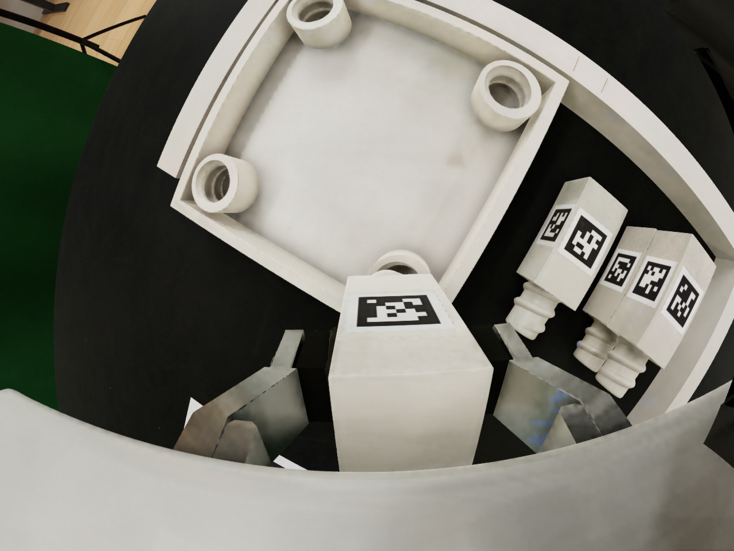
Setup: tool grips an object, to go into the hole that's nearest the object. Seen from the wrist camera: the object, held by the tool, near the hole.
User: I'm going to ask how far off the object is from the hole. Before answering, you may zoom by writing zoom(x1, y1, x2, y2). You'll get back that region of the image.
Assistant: zoom(310, 220, 480, 390)
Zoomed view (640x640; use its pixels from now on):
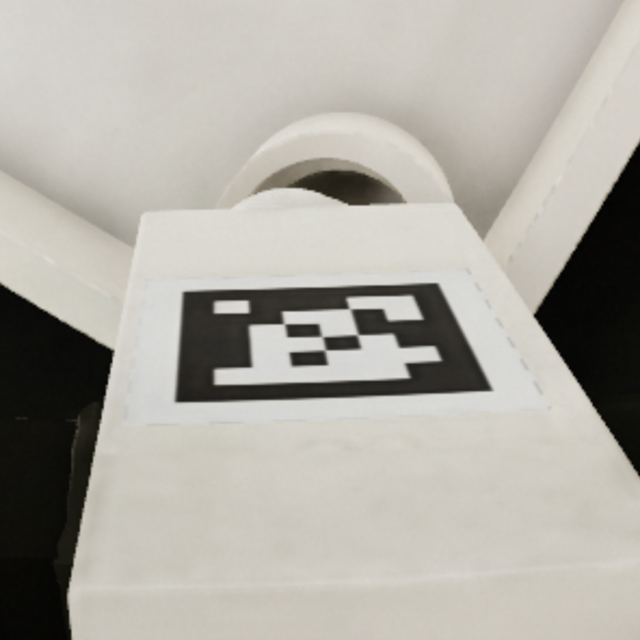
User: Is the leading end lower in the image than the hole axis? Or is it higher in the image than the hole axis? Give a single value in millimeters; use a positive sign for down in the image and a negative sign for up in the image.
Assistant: +0.3
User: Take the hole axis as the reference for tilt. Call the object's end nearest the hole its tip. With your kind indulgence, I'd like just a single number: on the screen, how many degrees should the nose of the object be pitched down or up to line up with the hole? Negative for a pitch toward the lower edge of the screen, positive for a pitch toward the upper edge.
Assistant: -6°
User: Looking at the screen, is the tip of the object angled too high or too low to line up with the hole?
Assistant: Too high
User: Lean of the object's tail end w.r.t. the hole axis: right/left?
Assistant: Right
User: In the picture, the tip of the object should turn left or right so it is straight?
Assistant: right
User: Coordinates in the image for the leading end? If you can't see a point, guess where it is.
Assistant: (286, 267)
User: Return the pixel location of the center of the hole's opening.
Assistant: (327, 253)
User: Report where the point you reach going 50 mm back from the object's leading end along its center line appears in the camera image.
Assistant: (323, 474)
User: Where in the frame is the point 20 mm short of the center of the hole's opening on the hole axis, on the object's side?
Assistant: (317, 292)
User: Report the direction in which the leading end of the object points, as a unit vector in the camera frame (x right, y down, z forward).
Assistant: [0.00, -0.28, 0.96]
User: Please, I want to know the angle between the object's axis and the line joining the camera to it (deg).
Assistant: 19°
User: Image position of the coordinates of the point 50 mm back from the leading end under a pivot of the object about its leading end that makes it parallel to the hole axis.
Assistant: (230, 408)
